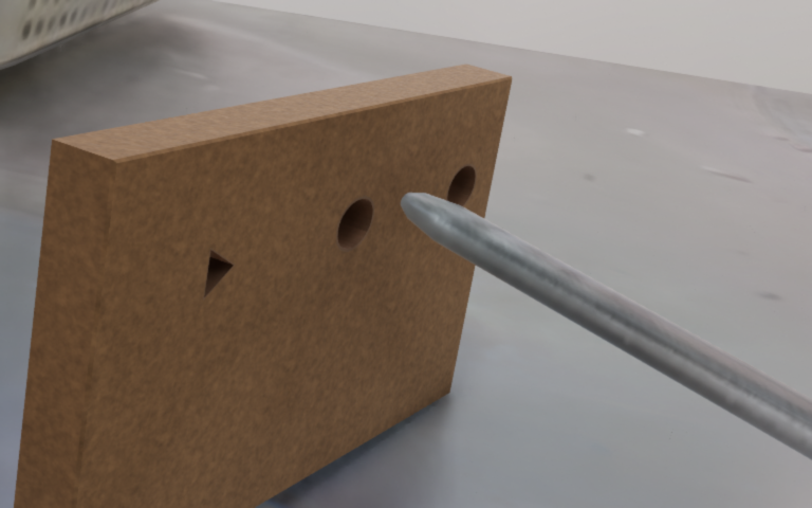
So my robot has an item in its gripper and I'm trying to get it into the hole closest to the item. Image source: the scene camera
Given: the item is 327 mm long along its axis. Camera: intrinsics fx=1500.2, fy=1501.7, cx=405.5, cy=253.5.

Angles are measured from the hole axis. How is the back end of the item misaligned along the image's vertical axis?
Tilted down
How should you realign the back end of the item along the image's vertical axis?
Tilt it up
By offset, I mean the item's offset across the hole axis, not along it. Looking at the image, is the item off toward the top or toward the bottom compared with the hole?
It's off toward the top of the image.
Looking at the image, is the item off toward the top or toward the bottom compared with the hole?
It's off toward the top of the image.
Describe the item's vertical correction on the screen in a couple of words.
Move it down
